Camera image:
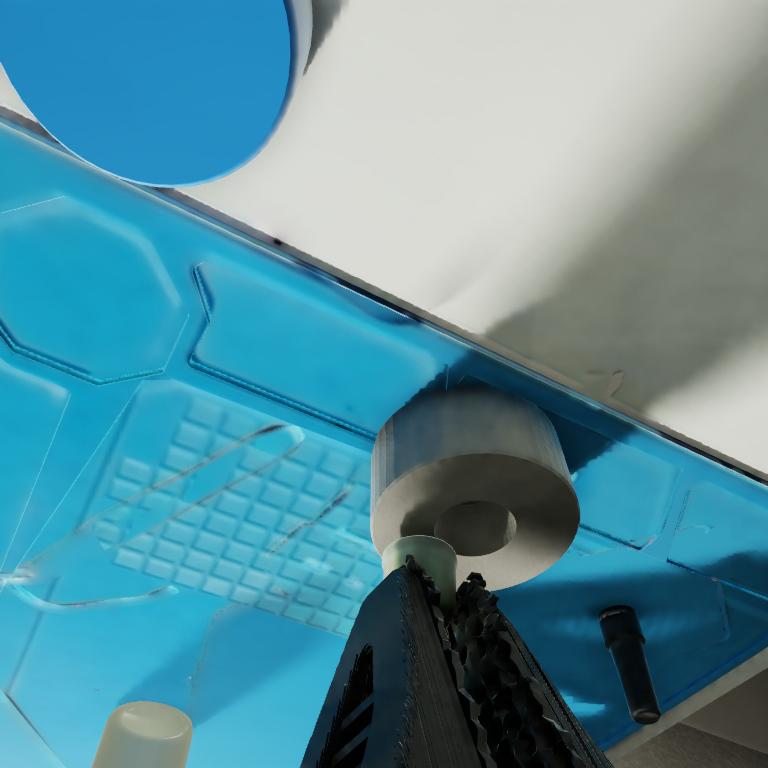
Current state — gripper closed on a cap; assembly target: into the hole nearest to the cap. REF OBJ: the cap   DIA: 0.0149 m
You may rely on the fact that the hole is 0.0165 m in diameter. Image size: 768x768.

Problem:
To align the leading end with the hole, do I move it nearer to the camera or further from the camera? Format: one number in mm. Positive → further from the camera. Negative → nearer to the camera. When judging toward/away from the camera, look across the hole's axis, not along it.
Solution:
-1.8
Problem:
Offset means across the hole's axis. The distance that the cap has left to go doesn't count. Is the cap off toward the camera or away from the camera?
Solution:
away from the camera
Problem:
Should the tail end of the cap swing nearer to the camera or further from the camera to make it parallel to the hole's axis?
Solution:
nearer
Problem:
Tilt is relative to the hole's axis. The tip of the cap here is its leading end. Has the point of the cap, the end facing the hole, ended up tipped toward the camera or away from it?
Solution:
Toward the camera
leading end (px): (419, 558)
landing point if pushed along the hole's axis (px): (418, 540)
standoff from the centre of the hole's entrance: 4.6 mm
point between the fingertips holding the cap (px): (426, 593)
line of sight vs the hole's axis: 49.1°
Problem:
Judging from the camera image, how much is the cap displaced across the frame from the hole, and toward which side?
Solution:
11.5 mm toward the left
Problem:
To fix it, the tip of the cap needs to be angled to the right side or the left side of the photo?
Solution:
It needs to be angled to the left side.
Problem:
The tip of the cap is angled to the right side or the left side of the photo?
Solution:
It is angled to the right side.
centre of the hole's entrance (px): (475, 529)
